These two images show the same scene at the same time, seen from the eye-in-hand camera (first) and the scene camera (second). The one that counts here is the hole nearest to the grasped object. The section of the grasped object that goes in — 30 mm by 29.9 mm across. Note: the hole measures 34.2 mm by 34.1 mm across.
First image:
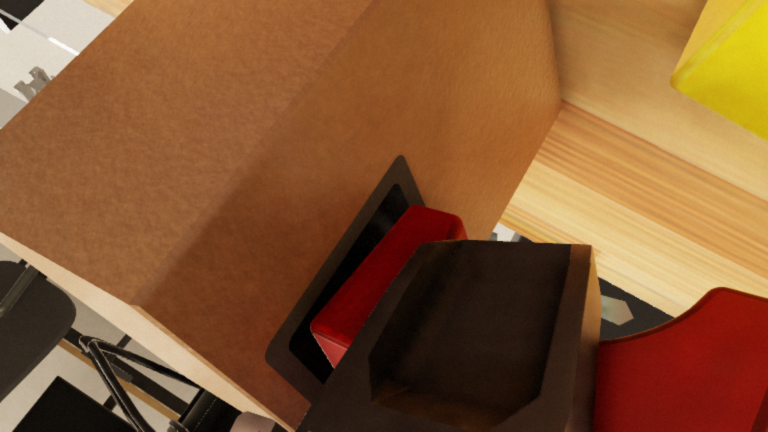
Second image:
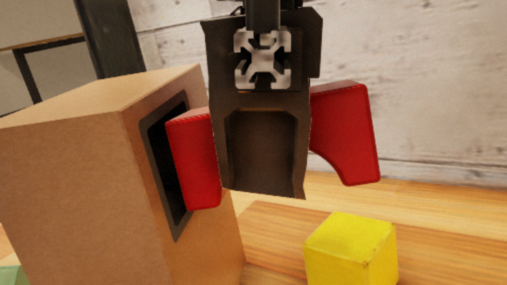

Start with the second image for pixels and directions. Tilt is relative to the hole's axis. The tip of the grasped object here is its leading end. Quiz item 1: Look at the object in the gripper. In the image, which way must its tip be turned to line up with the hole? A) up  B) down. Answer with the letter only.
A
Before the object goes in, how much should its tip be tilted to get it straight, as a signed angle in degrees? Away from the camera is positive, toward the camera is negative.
+4°
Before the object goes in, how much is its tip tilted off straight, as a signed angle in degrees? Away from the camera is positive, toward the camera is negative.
-4°
